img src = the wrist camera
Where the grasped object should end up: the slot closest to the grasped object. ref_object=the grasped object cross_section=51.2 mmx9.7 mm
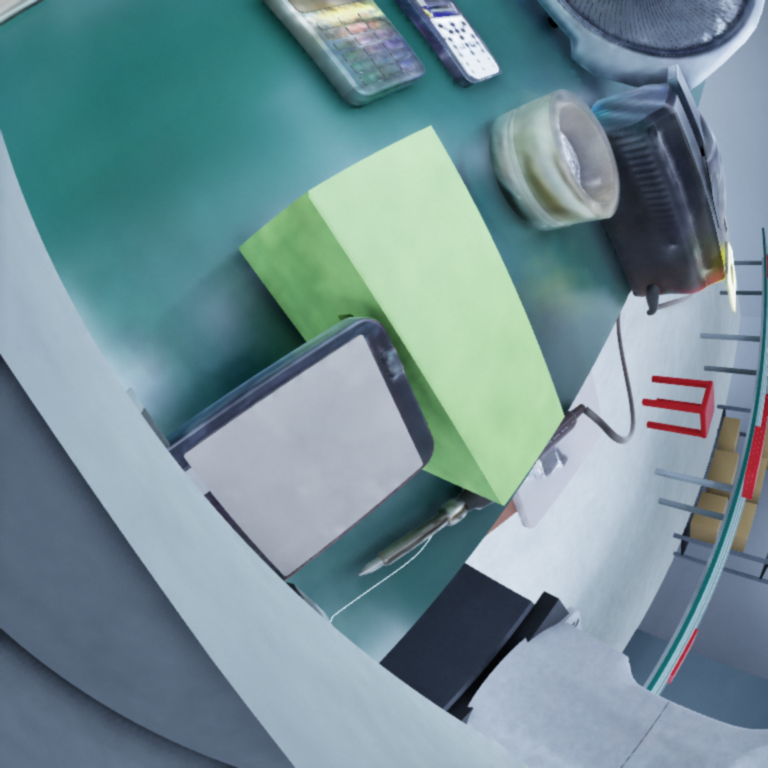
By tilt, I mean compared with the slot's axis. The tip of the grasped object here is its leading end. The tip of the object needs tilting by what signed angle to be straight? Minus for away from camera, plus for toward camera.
+3°
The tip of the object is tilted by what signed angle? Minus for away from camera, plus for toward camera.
-3°
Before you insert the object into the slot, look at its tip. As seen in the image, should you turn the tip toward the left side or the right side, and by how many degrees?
The left side, 8 degrees
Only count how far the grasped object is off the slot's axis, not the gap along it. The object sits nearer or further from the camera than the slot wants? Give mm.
Nearer, 15.5 mm.
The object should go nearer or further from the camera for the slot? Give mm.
Further, 15.5 mm.
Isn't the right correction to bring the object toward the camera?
No
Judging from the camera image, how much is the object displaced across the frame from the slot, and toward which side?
5.2 mm toward the right
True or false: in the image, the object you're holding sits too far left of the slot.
False
